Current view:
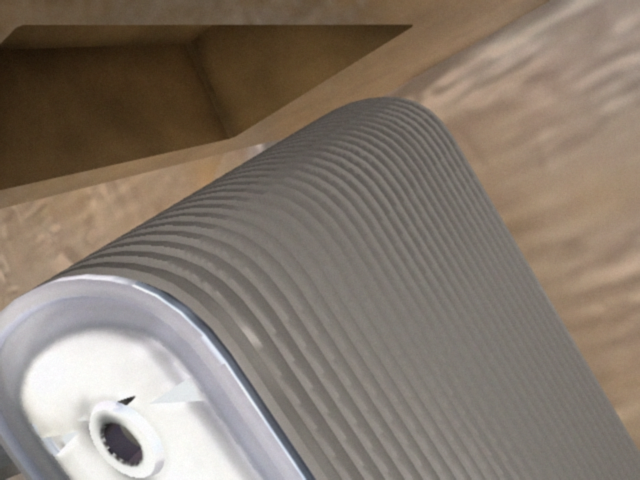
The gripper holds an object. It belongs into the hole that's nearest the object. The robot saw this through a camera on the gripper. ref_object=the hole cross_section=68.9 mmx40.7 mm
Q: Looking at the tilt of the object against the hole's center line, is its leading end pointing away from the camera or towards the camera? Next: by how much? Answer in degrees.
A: 5° towards

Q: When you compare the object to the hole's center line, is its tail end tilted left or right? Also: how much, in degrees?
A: 8° right

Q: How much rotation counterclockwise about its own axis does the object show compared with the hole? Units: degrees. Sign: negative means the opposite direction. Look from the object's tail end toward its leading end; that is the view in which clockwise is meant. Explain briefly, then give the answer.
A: Across its leading end, its midline runs from (170, 208) to (260, 150)
Matched to the hole, that would run from (170, 209) to (260, 149)
So it's rolled about 1° counterclockwise
Final answer: 1

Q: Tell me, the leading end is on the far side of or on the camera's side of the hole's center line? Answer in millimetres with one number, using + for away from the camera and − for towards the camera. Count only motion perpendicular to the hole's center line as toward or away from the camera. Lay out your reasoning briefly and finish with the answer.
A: Leading end at (212, 181), hole at (175, 107)
Gap along the axis ≈ 10.0 mm
Pushed straight in, it lands at (179, 111)
Its miss has a component of 5.1 px away from the camera
Scale that way ≈ 1.83 px/mm
Offset = 5.1 / 1.83 = 2.8 mm
Final answer: 2.8
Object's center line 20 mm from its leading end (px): (294, 307)
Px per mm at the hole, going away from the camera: 1.9
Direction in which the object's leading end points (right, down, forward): [-0.53, -0.84, -0.13]
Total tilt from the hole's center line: 10°
